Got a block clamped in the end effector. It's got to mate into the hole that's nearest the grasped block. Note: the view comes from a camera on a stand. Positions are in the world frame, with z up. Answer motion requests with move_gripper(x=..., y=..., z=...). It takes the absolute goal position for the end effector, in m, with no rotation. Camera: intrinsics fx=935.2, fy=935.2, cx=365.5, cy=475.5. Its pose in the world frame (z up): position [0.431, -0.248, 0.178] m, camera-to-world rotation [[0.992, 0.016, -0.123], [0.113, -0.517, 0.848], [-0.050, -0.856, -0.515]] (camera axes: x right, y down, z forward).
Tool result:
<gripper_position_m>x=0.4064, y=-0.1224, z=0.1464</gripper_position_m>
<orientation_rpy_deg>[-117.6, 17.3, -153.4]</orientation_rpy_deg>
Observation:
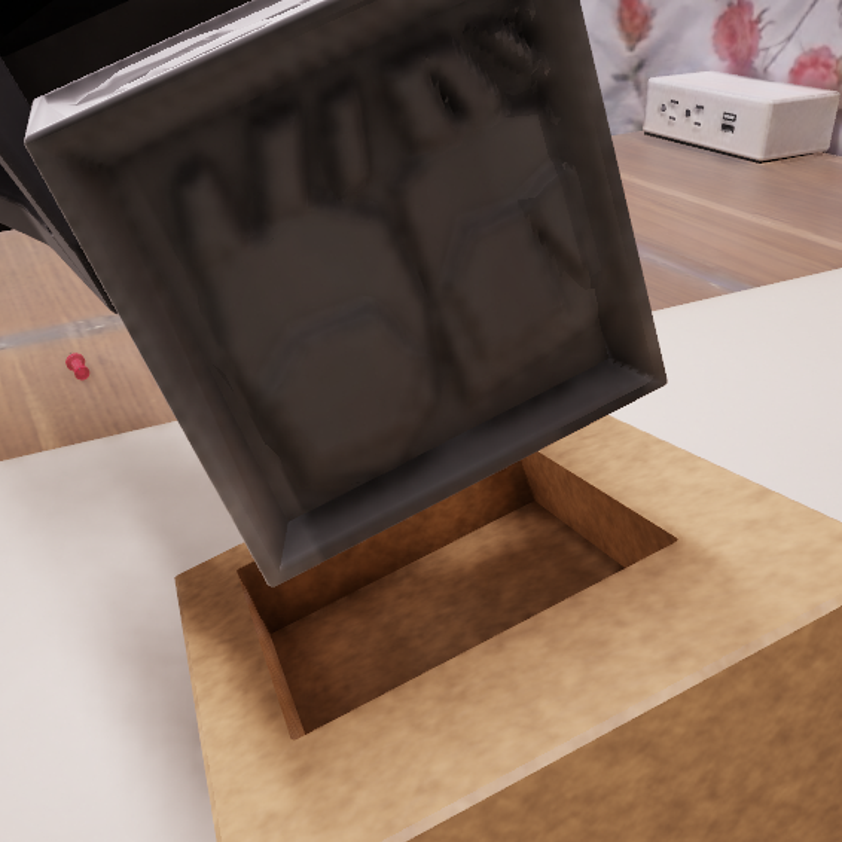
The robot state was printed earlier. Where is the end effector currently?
x=0.4064, y=-0.1224, z=0.1464

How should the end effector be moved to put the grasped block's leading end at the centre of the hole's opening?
move_gripper(x=0.4088, y=-0.1204, z=0.1187)

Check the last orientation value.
[-117.6, 17.3, -153.4]
